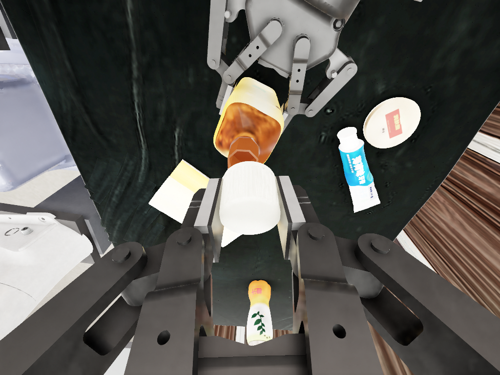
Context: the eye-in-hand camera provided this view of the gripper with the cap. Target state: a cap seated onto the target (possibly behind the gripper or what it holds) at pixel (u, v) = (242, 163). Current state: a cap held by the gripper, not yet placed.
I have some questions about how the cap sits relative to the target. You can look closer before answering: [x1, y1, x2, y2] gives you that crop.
[200, 90, 330, 220]
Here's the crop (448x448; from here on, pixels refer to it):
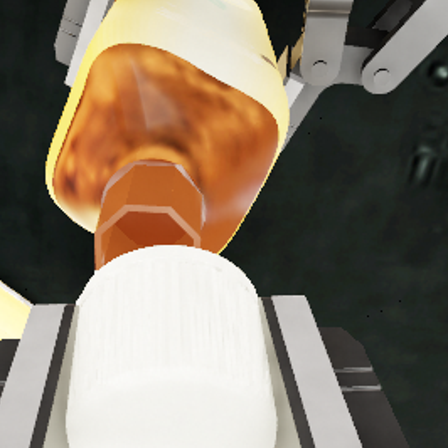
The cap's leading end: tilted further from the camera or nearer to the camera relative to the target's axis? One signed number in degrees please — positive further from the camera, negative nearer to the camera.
-9
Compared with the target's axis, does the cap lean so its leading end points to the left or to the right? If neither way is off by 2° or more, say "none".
Left
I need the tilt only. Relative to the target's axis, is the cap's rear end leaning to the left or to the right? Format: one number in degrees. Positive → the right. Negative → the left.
4
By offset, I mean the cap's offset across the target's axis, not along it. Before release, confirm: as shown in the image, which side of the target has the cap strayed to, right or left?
Right
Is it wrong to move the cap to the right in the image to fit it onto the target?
Yes
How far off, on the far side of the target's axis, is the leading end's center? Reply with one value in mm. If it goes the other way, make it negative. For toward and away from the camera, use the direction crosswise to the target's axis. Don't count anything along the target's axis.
-7.4
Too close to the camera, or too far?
Too close.
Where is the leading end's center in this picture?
(169, 316)
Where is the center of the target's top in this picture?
(147, 254)
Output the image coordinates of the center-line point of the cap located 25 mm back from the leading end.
(171, 442)
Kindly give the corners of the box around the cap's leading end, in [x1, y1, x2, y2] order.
[78, 244, 259, 376]
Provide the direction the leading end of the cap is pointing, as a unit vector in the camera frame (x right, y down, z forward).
[-0.02, -0.70, 0.71]
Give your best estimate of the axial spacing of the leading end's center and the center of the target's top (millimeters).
33.7 mm
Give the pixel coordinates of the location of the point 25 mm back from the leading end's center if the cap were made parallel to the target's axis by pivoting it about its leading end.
(160, 421)
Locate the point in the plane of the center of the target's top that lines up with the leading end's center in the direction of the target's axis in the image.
(176, 225)
